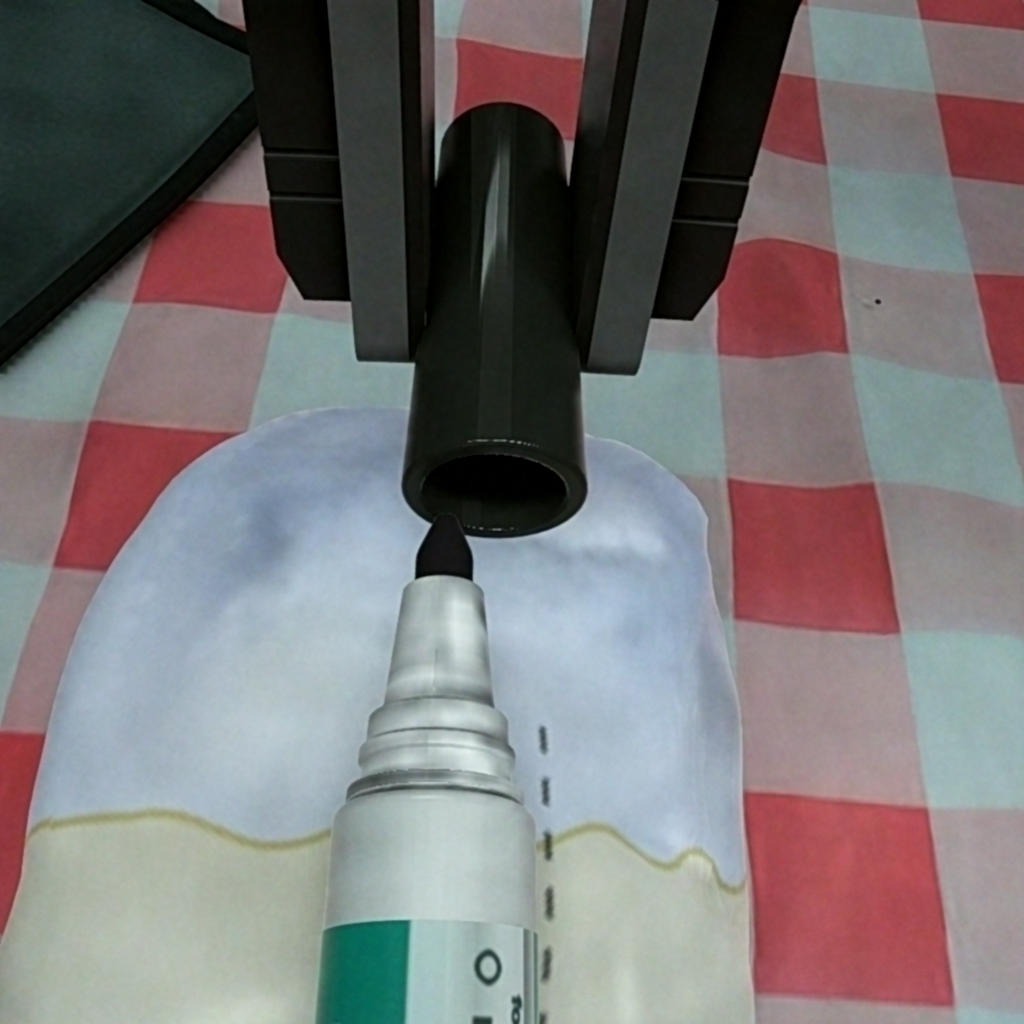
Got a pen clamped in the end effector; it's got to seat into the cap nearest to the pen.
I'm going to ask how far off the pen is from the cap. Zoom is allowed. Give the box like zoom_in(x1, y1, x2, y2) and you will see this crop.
zoom_in(170, 370, 650, 850)
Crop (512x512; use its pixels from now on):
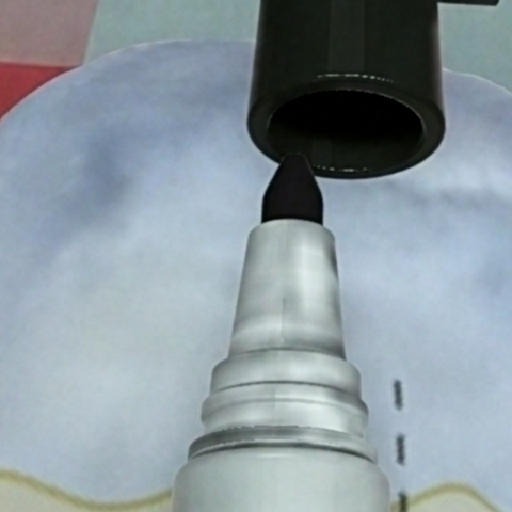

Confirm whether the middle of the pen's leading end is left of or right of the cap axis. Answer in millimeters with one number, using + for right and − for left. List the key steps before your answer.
Leading end at [294, 156], cap at [346, 133]
Gap along the axis ≈ 0.2 mm
Pushed straight in, it lands at [294, 154]
Its miss has a component of 50.5 px left
Scale that way ≈ 12.0 px/mm
Offset = 50.5 / 12.0 = 4.2 mm
Answer: -4.2

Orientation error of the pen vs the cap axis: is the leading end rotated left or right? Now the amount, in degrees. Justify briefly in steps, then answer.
Leading end at [294, 156]
20 mm back along its center line: [286, 386]
If it were straight, that would be at [283, 385]
The difference has a component of 3.0 px right
At about 13.21 px/mm, that's 3.0 / 13.21 = 0.2 mm
Its tail end leans asin(0.2 / 20) = 1° that way, so its leading end points left
Answer: Left, 1°

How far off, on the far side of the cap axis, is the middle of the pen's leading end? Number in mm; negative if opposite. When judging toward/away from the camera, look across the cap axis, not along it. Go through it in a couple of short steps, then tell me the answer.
Leading end at [294, 156], cap at [346, 133]
Gap along the axis ≈ 0.2 mm
Pushed straight in, it lands at [294, 154]
Its miss has a component of 22.7 px farther from the camera
Scale that way ≈ 6.07 px/mm
Offset = 22.7 / 6.07 = 3.7 mm
Answer: 3.7

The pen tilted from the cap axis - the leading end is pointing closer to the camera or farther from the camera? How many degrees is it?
Closer, 1°

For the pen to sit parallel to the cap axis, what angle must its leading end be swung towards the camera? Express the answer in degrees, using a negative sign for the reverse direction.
-1

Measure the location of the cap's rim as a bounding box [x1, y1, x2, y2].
[268, 91, 423, 171]

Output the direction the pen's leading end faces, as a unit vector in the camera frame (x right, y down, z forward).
[0.00, -0.87, 0.49]

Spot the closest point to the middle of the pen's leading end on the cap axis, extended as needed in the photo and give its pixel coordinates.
[346, 135]
